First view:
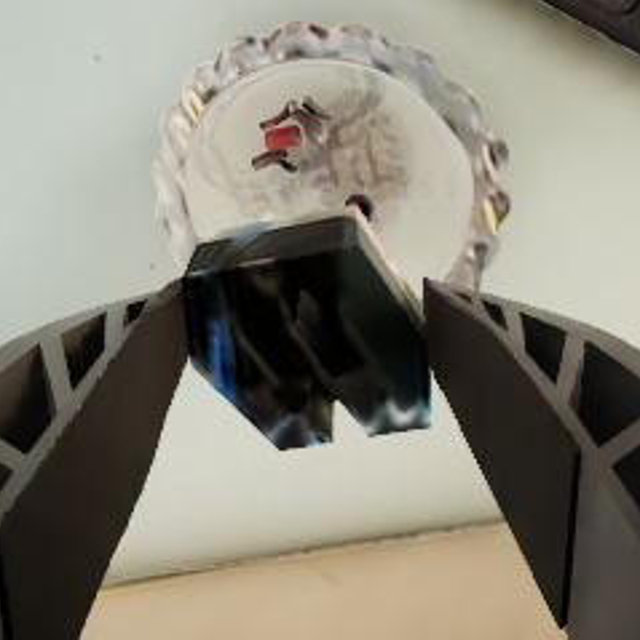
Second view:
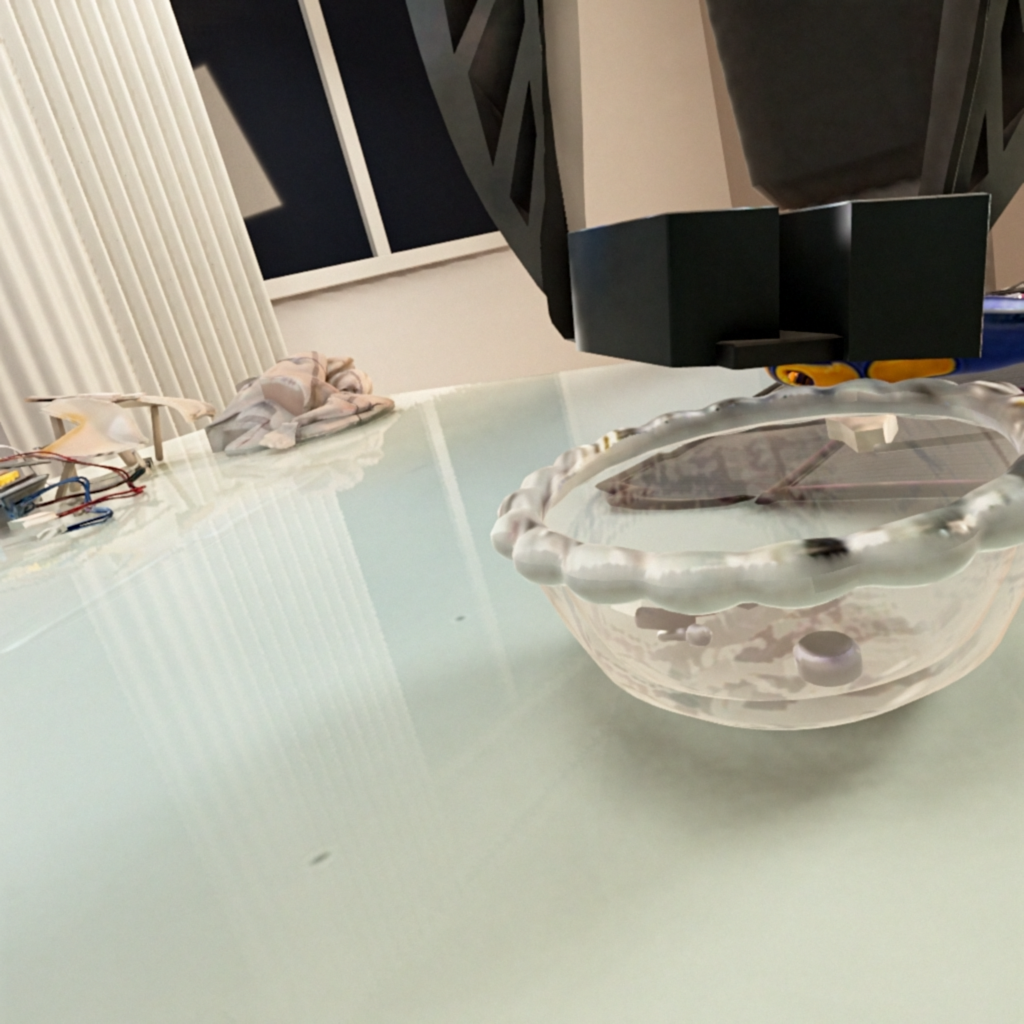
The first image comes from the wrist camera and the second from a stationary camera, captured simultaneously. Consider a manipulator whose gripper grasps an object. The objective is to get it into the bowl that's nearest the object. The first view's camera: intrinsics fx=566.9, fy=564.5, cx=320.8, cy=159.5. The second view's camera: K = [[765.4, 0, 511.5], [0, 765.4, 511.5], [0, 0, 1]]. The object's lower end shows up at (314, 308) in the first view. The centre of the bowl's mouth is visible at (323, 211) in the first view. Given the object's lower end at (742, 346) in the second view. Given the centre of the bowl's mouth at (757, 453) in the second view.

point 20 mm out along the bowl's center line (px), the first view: (308, 260)
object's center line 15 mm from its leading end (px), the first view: (315, 355)
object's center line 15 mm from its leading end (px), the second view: (746, 233)
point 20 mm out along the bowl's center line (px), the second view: (737, 331)
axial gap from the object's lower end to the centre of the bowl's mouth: 19.6 mm
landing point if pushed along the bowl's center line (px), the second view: (763, 477)
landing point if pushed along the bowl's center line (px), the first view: (327, 257)
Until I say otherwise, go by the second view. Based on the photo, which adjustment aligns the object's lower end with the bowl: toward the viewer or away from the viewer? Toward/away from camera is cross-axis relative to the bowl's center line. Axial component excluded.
away
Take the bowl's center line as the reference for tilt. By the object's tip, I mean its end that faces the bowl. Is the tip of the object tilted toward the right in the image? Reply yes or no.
no
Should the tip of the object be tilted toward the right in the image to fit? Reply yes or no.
yes
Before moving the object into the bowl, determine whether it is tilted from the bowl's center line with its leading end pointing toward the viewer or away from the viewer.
toward
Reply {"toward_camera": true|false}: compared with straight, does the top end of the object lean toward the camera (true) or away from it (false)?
{"toward_camera": false}
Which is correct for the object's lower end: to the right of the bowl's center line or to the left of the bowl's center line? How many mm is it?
right, 0.3 mm
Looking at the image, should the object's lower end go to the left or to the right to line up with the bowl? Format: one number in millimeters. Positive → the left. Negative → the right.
+0.3
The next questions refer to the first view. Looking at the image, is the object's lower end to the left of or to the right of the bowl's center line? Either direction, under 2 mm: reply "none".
right
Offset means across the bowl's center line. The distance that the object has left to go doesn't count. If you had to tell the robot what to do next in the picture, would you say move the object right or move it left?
I'd say move it left.
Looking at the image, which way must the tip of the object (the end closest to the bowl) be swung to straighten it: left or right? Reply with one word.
right
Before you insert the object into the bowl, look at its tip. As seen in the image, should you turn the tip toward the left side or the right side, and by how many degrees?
The right side, 10 degrees
